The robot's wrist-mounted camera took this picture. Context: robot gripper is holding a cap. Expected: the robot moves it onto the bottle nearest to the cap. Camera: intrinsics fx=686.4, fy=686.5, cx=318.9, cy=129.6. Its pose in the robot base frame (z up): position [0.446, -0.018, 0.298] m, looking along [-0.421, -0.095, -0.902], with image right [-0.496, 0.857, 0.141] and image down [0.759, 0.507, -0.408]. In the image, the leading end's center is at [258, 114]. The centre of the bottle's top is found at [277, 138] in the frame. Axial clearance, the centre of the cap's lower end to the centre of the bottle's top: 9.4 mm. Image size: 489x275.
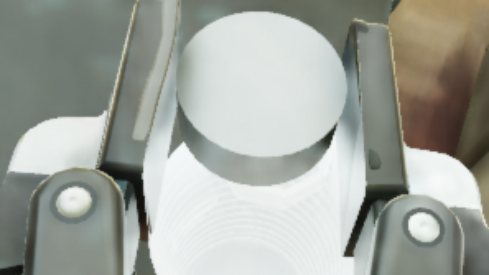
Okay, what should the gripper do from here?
Swing the cap's upper end 4° towards the camera, pivoting on its leading end. Shift the cap 4.4 mm right. Then guide it straight on.

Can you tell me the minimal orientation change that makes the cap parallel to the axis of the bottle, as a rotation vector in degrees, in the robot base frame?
[-2, 4, 0]

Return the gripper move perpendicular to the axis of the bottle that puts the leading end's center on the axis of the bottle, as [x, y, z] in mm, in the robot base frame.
[-1.6, 4.1, 0.0]

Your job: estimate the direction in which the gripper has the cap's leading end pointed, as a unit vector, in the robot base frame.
[0.07, 0.03, -1.00]

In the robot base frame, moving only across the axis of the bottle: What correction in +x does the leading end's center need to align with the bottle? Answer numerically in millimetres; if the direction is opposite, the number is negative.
-1.6
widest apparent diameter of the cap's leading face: 157 px
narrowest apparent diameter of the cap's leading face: 136 px
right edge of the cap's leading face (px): [335, 127]
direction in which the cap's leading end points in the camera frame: [-0.14, 0.47, 0.87]
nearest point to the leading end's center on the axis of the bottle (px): [281, 118]
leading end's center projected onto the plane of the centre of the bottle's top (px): [255, 134]
